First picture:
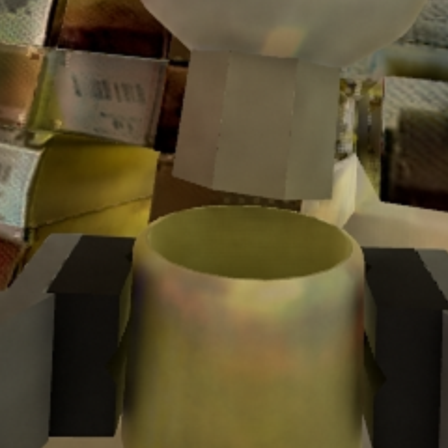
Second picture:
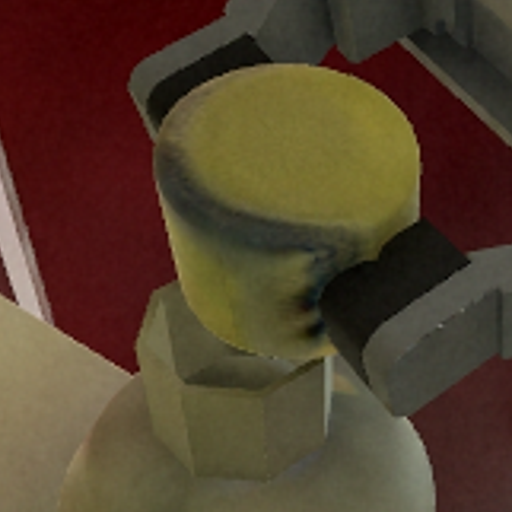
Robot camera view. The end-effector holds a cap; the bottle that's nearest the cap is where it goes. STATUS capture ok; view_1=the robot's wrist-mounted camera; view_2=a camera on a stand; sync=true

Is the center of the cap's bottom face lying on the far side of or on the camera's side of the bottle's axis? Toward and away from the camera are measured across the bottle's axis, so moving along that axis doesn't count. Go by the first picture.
Camera's side
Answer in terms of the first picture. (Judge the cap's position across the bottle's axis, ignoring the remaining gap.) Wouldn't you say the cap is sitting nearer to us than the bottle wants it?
Yes
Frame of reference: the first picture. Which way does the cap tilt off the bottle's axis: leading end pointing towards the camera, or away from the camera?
Towards
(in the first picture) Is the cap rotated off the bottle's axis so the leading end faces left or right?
Left
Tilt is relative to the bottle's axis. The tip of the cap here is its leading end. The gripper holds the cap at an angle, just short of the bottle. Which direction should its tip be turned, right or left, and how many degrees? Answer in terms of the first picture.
Right, 5 degrees
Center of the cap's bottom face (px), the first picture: x=248, y=235
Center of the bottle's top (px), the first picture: x=252, y=182
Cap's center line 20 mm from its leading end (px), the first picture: x=243, y=386
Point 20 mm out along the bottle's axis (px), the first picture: x=237, y=314
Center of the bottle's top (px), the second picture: x=238, y=325
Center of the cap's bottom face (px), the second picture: x=300, y=268
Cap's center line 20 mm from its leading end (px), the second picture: x=291, y=173
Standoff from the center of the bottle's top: 5.9 mm
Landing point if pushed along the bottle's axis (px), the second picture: x=301, y=296
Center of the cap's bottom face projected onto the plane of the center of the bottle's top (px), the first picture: x=253, y=193
